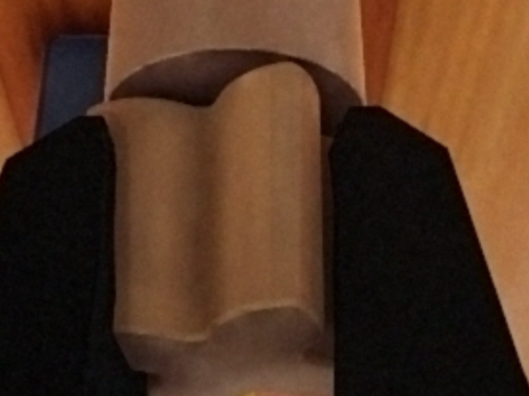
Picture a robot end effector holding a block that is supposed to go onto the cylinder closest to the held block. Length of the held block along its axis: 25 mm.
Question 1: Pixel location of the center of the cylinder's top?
(234, 120)
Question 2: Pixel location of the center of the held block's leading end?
(234, 137)
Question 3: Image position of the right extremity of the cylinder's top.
(367, 122)
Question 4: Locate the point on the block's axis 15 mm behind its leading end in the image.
(230, 268)
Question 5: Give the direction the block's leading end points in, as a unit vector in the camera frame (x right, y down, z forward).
[0.03, -0.79, 0.61]
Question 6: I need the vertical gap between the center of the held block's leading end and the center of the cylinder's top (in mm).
2
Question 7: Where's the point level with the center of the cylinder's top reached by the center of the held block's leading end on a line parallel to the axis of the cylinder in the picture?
(234, 117)
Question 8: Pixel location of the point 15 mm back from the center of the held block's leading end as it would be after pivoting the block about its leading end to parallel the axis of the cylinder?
(232, 269)
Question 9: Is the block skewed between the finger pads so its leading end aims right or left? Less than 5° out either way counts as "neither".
neither
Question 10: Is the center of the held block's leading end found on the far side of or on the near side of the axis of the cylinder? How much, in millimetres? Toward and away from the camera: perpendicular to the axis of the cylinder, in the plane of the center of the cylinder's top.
1 mm to the near side
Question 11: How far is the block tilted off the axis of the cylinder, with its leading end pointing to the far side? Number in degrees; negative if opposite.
1
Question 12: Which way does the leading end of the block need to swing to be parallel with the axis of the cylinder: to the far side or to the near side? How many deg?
1° to the near side
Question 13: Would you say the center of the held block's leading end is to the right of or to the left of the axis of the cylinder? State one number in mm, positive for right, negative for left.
0
